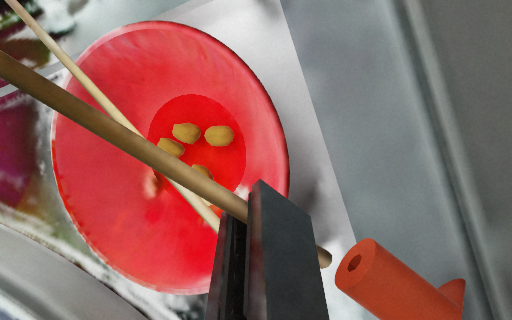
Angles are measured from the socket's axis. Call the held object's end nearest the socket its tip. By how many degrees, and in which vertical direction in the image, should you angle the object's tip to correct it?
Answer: 4° down
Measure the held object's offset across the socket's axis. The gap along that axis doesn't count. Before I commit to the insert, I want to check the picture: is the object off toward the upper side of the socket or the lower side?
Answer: It's off toward the lower side in the picture.
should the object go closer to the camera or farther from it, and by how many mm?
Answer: farther from the camera, 4 mm
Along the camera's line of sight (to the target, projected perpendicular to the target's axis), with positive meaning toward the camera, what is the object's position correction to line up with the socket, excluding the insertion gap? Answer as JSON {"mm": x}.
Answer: {"mm": -4}
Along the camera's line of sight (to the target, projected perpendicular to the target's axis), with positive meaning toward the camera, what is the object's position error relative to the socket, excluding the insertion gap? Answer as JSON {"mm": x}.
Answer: {"mm": 4}
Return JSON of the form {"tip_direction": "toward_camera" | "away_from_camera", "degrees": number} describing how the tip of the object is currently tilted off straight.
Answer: {"tip_direction": "away_from_camera", "degrees": 17}
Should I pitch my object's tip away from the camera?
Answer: No.
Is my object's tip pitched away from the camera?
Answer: Yes.
